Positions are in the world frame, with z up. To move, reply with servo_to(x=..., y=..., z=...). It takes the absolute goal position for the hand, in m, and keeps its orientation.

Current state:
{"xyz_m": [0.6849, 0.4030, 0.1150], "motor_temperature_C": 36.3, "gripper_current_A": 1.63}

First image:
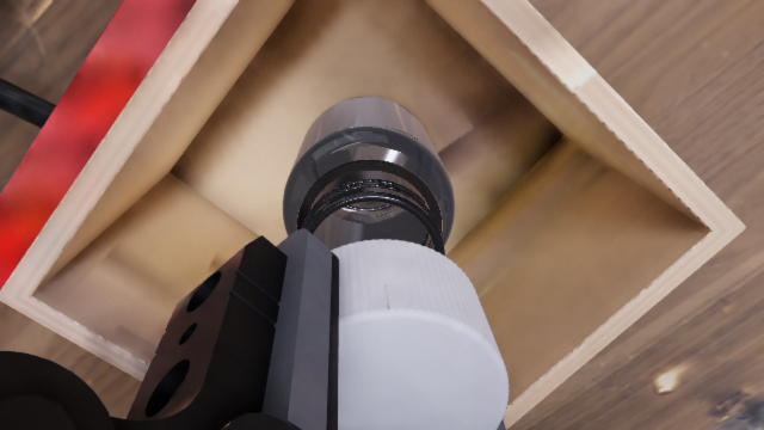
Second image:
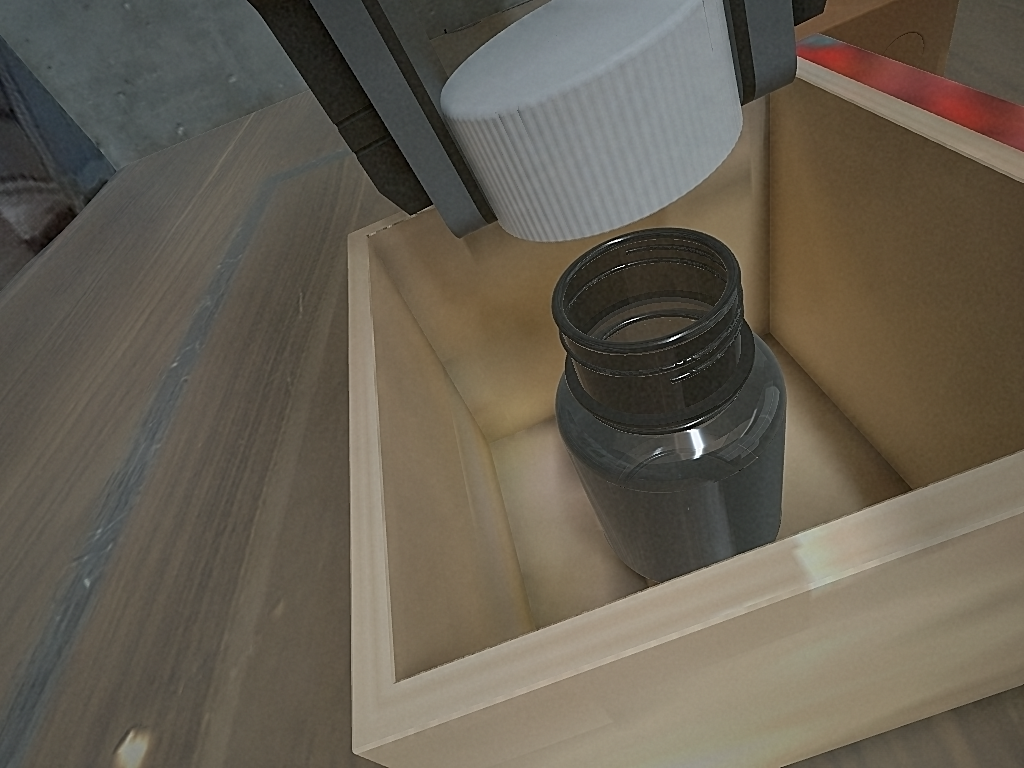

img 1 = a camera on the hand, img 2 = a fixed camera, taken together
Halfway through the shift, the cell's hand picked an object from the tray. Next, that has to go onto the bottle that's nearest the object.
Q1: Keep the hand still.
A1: servo_to(x=0.6849, y=0.4030, z=0.1150)

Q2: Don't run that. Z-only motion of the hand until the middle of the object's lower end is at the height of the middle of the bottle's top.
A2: servo_to(x=0.6849, y=0.4030, z=0.0921)

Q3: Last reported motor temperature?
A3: 36.3 C
